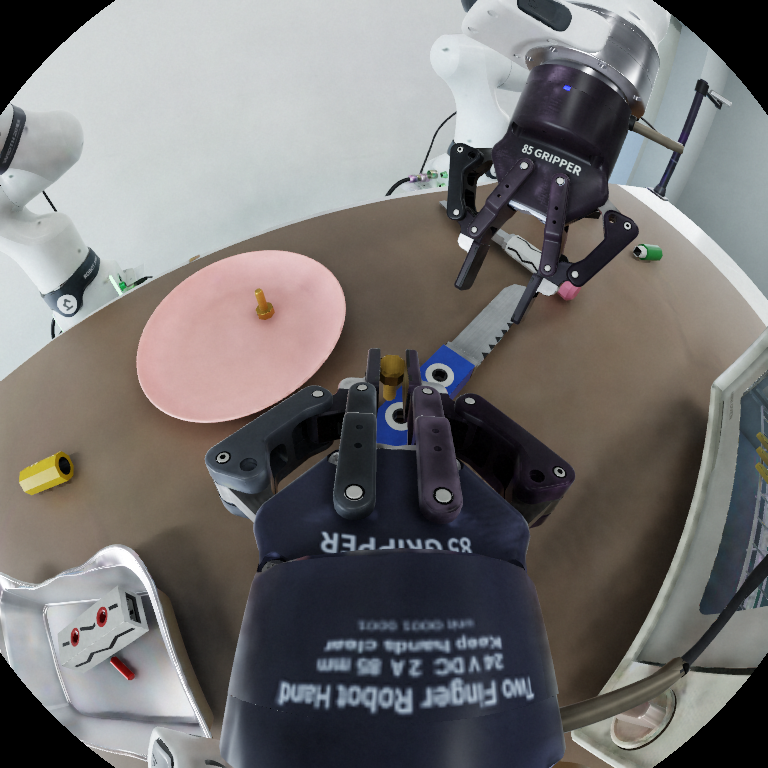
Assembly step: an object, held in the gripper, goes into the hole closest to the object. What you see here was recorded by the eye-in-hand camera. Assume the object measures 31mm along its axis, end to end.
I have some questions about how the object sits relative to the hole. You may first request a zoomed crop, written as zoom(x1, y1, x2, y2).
zoom(340, 350, 440, 450)
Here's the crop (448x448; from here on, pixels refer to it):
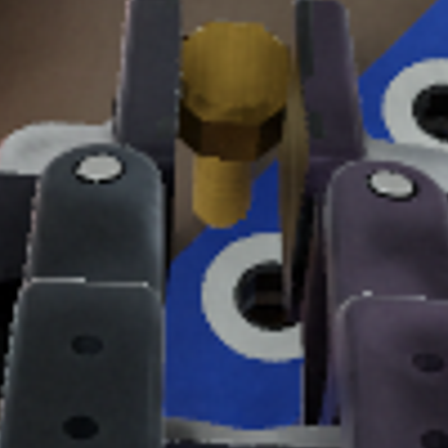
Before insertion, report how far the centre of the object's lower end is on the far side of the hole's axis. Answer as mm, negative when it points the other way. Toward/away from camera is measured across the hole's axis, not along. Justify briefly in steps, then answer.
Lower end at [220, 210], hole at [272, 295]
Gap along the axis ≈ 19.4 mm
Pushed straight in, it lands at [216, 274]
Its miss has a component of 14.6 px away from the camera
Scale that way ≈ 6.01 px/mm
Offset = 14.6 / 6.01 = 2.4 mm
Final answer: +2.4
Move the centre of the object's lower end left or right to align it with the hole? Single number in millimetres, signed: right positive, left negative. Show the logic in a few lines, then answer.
Lower end at [220, 210], hole at [272, 295]
Gap along the axis ≈ 19.4 mm
Pushed straight in, it lands at [216, 274]
Its miss has a component of 58.4 px left
Scale that way ≈ 6.75 px/mm
Offset = 58.4 / 6.75 = 8.7 mm
Final answer: +8.7
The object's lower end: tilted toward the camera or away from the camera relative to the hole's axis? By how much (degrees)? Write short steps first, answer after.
Lower end at [220, 210]
30 mm back along its center line: [233, 67]
If it were straight, that would be at [229, 85]
The difference has a component of 18.9 px away from the camera
At about 6.81 px/mm, that's 18.9 / 6.81 = 2.8 mm
Its tail end leans asin(2.8 / 30) = 5° that way, so its lower end points toward the camera
Final answer: toward, 5°
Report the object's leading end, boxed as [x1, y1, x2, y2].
[193, 188, 247, 232]
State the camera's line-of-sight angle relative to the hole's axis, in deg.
27°
